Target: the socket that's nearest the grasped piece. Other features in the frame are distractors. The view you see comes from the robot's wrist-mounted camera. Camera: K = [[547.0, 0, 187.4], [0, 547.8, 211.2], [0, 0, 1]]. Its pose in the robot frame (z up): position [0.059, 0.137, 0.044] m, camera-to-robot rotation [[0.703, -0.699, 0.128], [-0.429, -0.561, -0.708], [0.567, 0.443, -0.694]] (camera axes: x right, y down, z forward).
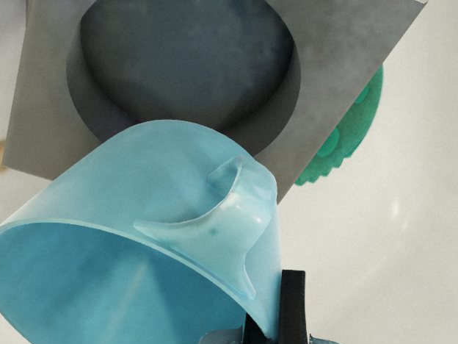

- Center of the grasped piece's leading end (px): (191, 188)
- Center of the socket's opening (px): (183, 87)
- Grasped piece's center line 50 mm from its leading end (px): (140, 292)
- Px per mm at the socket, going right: 2.9
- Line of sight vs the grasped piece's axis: 48°
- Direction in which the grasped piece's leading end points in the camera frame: [0.33, -0.70, 0.64]
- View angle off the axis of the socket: 34°
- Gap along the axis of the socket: 14.1 mm
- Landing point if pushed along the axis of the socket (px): (193, 163)

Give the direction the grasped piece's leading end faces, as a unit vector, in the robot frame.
[0.80, -0.20, -0.56]

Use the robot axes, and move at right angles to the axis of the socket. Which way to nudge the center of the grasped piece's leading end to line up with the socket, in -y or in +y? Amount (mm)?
+y, 33.1 mm

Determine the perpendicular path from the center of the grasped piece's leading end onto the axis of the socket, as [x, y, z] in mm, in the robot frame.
[11.2, 33.1, 4.8]

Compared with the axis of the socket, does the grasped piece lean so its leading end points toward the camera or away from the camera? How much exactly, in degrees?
Toward, 2°

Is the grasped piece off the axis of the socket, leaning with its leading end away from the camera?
No

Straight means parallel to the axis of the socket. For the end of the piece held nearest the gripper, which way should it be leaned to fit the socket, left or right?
right

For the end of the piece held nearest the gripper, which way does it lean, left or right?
left

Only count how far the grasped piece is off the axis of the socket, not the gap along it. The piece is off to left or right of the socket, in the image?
Right

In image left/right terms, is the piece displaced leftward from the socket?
No

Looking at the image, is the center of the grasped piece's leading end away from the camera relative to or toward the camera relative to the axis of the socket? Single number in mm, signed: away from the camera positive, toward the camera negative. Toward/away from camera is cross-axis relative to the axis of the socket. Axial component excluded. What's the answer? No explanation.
34.8

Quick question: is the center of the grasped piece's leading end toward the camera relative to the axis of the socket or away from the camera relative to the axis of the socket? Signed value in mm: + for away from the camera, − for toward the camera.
34.8
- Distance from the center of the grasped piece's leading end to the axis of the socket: 35.3 mm
